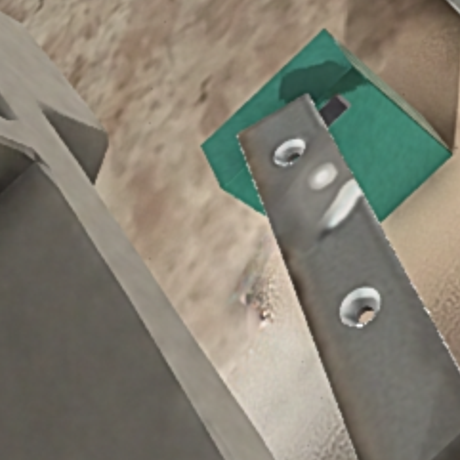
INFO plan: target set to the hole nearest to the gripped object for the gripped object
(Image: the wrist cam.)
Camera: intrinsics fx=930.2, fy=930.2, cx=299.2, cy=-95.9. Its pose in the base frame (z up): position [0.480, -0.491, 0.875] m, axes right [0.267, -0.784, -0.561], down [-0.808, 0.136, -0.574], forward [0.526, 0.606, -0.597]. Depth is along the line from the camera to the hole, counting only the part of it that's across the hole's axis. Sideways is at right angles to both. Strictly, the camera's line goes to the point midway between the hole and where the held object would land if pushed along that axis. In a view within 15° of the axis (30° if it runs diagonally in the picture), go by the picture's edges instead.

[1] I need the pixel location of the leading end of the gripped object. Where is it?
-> (274, 118)
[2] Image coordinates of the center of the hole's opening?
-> (309, 132)
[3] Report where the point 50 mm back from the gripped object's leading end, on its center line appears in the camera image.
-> (322, 223)
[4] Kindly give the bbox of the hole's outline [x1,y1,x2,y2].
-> [269, 96, 348, 168]
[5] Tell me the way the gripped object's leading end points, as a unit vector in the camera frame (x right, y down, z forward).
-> [-0.26, -0.29, 0.92]
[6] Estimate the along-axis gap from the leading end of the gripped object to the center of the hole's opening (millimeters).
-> 2.6 mm
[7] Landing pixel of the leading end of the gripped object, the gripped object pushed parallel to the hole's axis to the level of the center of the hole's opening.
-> (271, 112)
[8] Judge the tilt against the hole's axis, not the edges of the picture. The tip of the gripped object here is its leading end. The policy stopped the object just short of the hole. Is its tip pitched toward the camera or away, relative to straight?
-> Its tip is pitched away from the camera.
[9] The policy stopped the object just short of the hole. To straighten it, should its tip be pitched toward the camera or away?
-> Its tip should be pitched toward the camera.
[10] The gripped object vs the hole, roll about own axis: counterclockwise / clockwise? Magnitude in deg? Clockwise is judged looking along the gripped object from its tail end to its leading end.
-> clockwise, 15°
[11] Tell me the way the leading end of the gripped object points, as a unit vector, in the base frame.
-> [0.65, 0.72, -0.24]
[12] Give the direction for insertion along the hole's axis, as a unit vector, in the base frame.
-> [0.67, 0.74, 0.00]
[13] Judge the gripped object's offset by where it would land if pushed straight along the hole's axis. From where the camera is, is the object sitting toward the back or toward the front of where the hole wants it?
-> front
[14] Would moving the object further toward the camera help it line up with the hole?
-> No
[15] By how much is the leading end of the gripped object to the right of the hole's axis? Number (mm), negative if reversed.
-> -6.5
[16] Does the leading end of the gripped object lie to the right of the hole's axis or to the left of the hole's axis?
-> left
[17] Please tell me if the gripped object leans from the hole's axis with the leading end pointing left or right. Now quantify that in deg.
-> right, 3°
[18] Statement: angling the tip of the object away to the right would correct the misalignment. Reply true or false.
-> false
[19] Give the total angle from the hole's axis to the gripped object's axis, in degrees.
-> 14°
